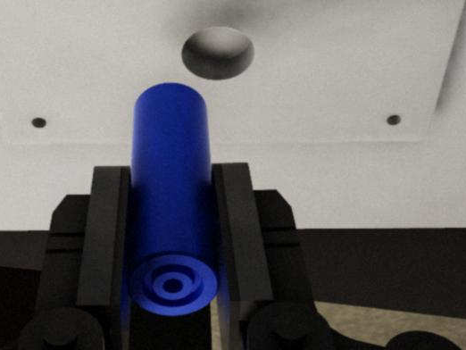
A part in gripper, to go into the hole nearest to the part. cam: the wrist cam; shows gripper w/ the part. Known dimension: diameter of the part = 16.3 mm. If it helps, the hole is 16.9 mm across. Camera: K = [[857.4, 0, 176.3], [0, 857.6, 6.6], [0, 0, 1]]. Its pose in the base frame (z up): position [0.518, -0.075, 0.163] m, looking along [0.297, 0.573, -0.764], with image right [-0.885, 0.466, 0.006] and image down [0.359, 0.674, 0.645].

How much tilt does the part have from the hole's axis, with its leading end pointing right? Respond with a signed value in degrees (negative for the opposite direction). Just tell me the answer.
-1
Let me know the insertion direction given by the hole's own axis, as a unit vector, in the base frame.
[0.00, 0.00, -1.00]
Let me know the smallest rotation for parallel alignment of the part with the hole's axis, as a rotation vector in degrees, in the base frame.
[-8, 5, 0]
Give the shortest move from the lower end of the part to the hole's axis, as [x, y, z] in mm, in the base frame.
[-10.3, 4.9, 0.0]
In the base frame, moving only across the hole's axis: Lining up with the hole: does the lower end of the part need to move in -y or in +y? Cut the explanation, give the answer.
+y
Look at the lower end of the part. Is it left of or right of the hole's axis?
left
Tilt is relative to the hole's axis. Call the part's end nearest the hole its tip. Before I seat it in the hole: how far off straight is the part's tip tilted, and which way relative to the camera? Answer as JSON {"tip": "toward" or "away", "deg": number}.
{"tip": "away", "deg": 9}
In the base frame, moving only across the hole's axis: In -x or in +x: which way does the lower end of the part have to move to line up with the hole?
-x
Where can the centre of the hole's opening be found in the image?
(218, 54)
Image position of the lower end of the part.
(170, 111)
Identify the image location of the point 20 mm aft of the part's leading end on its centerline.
(171, 172)
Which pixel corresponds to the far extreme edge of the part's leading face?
(171, 139)
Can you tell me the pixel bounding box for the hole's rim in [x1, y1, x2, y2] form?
[182, 27, 254, 80]
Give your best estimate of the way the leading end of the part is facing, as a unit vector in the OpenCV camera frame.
[-0.02, -0.52, 0.86]
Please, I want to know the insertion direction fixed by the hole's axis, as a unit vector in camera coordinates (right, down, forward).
[-0.01, -0.65, 0.76]
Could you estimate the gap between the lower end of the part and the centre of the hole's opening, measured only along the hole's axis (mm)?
17.7 mm
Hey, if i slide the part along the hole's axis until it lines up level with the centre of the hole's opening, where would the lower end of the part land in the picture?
(170, 56)
